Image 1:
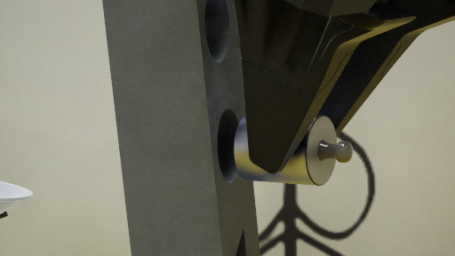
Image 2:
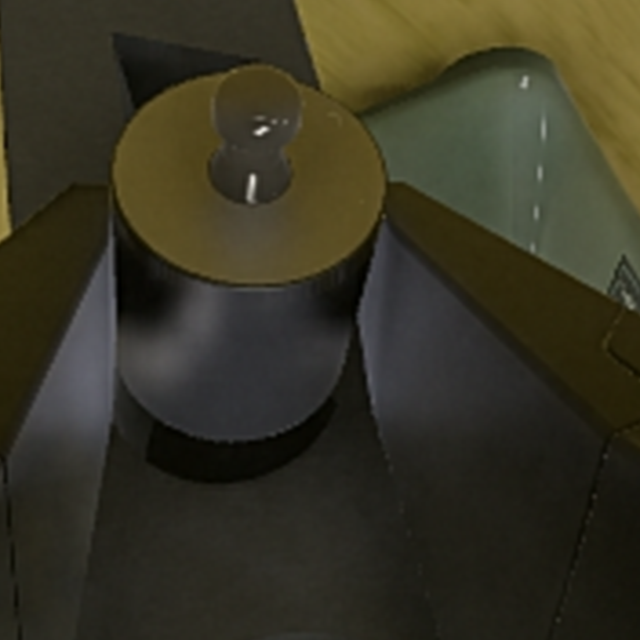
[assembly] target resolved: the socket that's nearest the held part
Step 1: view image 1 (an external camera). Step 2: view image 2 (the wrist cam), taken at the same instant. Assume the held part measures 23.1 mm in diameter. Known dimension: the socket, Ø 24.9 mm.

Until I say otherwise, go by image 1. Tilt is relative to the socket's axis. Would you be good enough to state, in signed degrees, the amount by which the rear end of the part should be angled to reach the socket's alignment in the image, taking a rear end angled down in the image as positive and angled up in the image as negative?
-4°
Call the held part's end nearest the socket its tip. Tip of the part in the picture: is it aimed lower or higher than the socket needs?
higher
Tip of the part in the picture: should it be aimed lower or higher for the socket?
lower
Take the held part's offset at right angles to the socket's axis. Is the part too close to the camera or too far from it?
Too close
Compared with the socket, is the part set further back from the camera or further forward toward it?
Further forward
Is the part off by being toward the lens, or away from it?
Toward the lens, 2 mm.
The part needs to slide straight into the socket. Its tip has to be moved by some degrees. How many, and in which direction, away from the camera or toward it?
11 degrees, toward the camera.
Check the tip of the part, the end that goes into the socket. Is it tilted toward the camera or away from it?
Away from it
